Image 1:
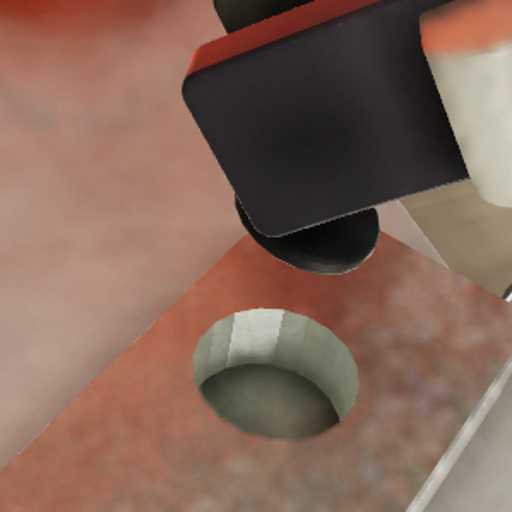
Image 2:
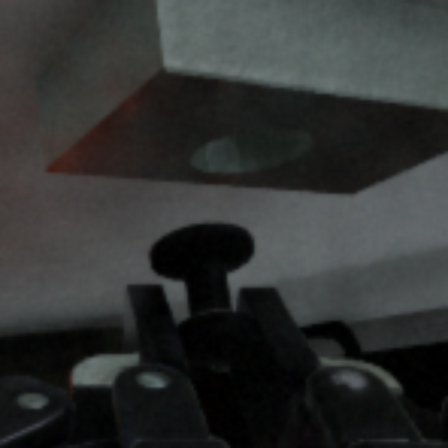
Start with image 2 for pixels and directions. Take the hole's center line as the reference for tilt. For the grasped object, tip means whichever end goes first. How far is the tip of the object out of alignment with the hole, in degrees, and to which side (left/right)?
2.4 degrees, left
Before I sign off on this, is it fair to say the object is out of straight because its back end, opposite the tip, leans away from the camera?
No
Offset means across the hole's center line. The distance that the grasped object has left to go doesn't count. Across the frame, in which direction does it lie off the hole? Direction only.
left
